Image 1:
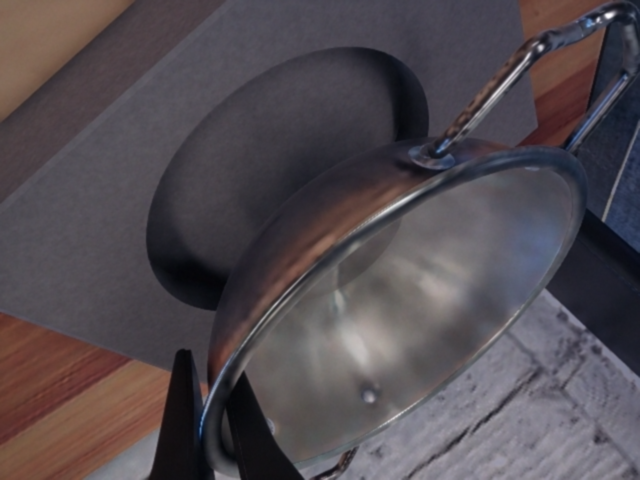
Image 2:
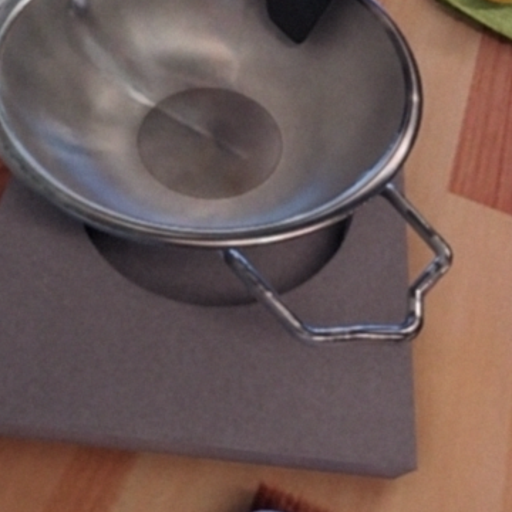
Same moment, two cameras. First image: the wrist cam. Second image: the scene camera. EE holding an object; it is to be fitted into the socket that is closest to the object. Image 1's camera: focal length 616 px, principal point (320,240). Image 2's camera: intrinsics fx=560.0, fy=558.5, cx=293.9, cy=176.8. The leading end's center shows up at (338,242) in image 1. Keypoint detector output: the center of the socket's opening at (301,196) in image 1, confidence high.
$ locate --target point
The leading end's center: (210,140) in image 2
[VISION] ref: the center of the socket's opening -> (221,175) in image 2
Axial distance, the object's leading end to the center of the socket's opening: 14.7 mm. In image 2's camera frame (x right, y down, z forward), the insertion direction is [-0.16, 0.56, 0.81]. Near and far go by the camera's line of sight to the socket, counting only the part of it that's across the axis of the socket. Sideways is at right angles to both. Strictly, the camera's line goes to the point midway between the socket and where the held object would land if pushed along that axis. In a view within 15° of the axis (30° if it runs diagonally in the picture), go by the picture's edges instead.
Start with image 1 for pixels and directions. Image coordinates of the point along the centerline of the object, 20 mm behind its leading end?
(387,302)

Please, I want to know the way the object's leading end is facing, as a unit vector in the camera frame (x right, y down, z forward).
[-0.53, -0.66, 0.54]

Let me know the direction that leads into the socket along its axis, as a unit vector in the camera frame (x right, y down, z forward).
[-0.54, -0.65, 0.54]

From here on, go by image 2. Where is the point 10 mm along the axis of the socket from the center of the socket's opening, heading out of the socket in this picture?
(223,155)

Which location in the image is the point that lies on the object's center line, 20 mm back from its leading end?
(212,88)

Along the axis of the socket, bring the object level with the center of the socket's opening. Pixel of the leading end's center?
(208,172)

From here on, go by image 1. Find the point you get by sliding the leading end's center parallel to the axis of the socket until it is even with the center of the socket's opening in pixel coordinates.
(305,204)

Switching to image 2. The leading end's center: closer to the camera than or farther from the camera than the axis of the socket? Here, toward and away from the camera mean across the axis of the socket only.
farther

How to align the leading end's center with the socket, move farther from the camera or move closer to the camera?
closer

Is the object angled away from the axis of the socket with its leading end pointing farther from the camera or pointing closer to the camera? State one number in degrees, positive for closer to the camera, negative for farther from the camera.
1

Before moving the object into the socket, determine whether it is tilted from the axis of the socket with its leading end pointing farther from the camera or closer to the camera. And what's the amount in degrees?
1° closer
